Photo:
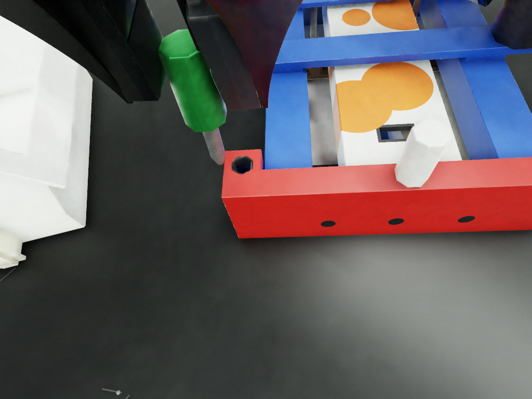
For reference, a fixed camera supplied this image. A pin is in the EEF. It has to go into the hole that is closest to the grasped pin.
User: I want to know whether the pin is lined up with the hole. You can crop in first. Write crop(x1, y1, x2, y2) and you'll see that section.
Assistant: crop(170, 90, 290, 210)
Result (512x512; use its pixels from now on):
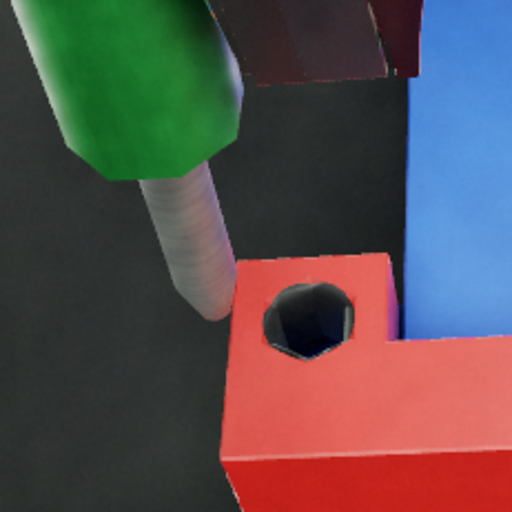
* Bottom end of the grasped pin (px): [216, 310]
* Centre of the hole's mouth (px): [309, 318]
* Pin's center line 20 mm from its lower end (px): [169, 159]
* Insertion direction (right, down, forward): [0.10, 0.49, 0.87]
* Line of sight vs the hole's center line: 37°
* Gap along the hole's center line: 6.5 mm
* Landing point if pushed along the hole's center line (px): [230, 348]

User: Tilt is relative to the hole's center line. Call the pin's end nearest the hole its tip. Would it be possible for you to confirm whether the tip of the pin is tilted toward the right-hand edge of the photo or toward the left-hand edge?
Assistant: It is tilted toward the left-hand edge.

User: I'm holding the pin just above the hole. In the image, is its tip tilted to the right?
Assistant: No

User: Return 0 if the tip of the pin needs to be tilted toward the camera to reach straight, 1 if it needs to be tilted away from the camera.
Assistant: 1

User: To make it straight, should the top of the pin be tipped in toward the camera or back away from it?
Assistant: It should be tipped 3 degrees in toward the camera.
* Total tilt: 4°
